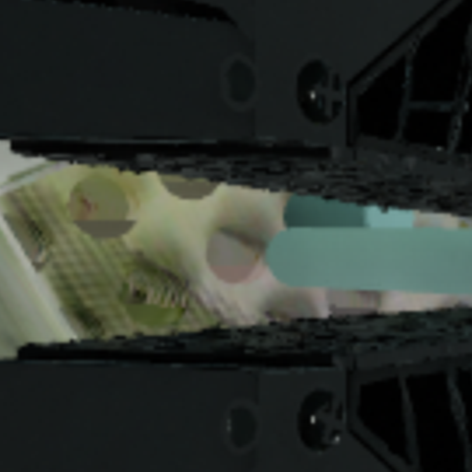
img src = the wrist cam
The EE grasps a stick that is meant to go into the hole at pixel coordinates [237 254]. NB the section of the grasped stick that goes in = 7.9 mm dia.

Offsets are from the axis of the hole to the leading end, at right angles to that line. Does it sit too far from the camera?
No.
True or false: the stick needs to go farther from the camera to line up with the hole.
True
